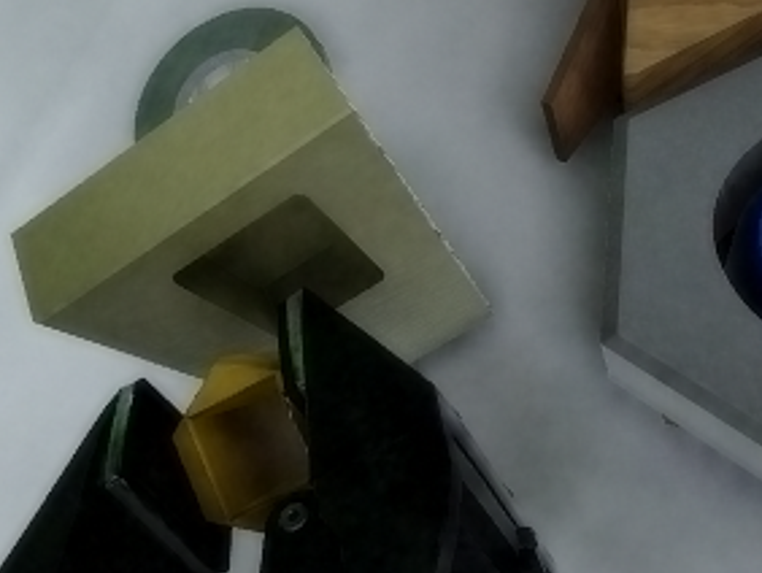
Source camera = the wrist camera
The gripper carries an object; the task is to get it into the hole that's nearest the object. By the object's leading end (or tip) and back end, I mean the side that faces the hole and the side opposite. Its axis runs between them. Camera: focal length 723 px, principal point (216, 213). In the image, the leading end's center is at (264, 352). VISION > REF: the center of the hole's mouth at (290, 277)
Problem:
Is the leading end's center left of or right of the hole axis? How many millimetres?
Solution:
11 mm left
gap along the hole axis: 10 mm
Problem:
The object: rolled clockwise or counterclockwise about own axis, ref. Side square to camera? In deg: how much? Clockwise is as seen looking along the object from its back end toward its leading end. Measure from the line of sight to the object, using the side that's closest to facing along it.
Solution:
19 deg counterclockwise
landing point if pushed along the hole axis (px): (244, 307)
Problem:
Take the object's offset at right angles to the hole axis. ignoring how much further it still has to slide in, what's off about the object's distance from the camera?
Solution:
it's too far
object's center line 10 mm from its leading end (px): (287, 401)
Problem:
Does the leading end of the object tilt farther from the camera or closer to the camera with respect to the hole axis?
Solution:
closer
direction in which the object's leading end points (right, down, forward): [-0.41, -0.86, 0.31]
